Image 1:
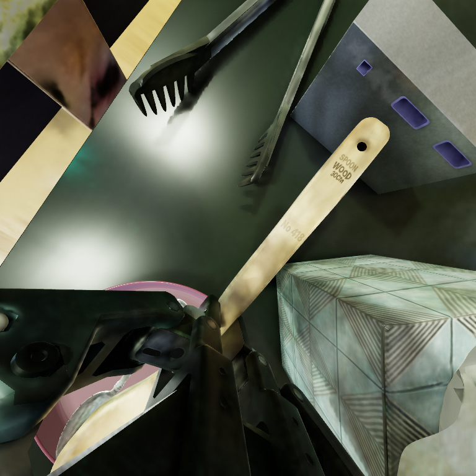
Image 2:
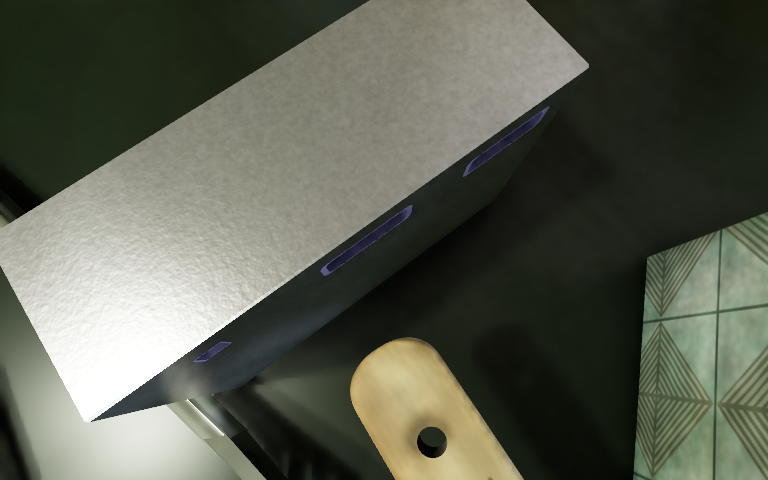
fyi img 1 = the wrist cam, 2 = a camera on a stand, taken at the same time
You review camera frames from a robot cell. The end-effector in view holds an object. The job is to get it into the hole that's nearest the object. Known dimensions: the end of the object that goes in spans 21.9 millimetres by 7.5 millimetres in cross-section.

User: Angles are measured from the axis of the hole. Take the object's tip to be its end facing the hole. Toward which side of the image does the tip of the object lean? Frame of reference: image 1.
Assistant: Right

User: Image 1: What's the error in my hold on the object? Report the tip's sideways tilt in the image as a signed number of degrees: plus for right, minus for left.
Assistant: 3°

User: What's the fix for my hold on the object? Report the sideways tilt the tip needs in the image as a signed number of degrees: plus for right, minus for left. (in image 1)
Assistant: -3°

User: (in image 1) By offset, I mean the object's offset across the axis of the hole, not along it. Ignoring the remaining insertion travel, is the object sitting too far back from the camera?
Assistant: No.

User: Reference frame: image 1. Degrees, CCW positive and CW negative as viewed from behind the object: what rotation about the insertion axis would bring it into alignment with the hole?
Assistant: -10°

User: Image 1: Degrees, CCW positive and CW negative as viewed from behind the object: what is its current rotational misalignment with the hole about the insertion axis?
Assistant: 10°

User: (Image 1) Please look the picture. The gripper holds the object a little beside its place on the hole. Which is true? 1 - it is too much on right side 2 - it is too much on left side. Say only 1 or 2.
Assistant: 2

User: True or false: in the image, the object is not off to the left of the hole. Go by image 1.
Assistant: False
